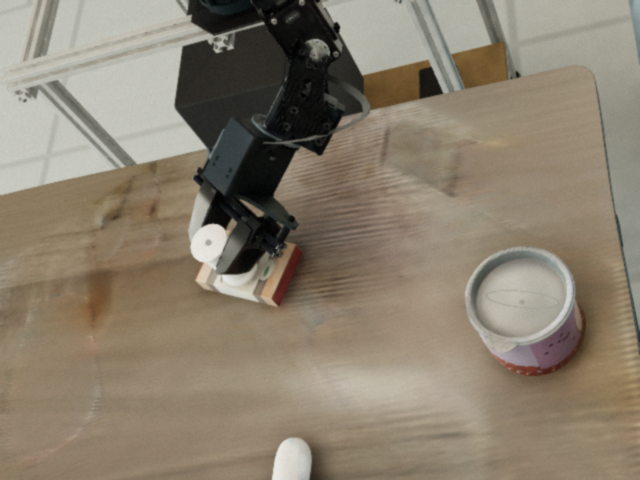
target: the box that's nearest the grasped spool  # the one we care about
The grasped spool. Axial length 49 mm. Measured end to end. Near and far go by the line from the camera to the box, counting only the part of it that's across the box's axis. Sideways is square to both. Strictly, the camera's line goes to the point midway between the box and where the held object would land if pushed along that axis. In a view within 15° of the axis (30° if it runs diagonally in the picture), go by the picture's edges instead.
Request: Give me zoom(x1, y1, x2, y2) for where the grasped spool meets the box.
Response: zoom(150, 180, 340, 370)
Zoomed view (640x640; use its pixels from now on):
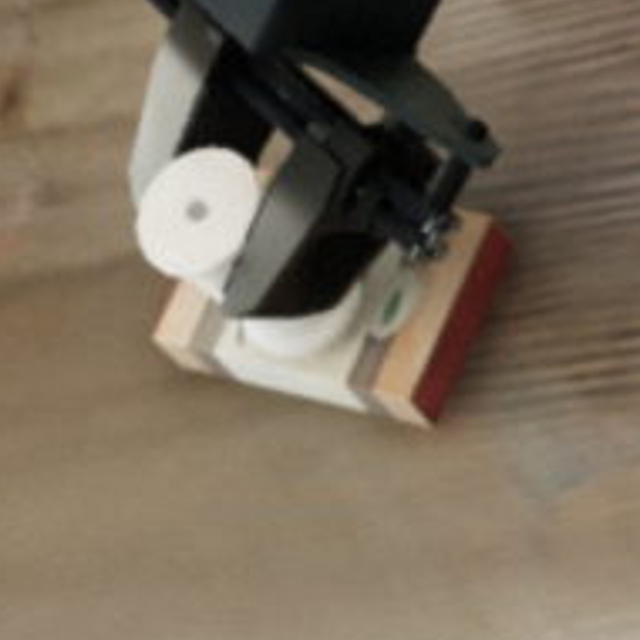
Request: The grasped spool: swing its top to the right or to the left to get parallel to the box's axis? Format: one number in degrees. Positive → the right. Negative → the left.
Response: 5
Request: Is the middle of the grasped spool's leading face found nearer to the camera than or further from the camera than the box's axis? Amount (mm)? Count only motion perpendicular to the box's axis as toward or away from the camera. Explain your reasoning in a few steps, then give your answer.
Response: Lower end at (302, 296), box at (317, 276)
Gap along the axis ≈ 4.6 mm
Pushed straight on, it lands at (311, 305)
Its miss has a component of 17.8 px nearer to the camera
Scale that way ≈ 3.36 px/mm
Offset = 17.8 / 3.36 = 5.3 mm
=> 5.3 mm nearer
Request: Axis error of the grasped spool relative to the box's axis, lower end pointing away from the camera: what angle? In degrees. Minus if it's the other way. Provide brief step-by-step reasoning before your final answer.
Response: If it were straight, the grasped spool would be seen about 40° from end-on
It's seen about 37° from end-on
Its top leans 40 - 37 = 3° nearer to the camera, so its lower end points further from the camera
=> 3
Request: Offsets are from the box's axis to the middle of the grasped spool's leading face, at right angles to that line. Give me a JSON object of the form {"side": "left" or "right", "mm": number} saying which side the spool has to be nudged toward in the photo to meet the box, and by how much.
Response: {"side": "right", "mm": 5.4}
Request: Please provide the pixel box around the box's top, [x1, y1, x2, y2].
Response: [147, 161, 491, 400]
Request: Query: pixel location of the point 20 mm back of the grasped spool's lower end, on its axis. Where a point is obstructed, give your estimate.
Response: (261, 262)
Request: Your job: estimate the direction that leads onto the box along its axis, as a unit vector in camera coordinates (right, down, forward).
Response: [0.37, 0.49, 0.79]
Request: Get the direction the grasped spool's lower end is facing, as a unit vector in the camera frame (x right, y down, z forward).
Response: [0.39, 0.40, 0.83]
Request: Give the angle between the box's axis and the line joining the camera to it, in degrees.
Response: 40
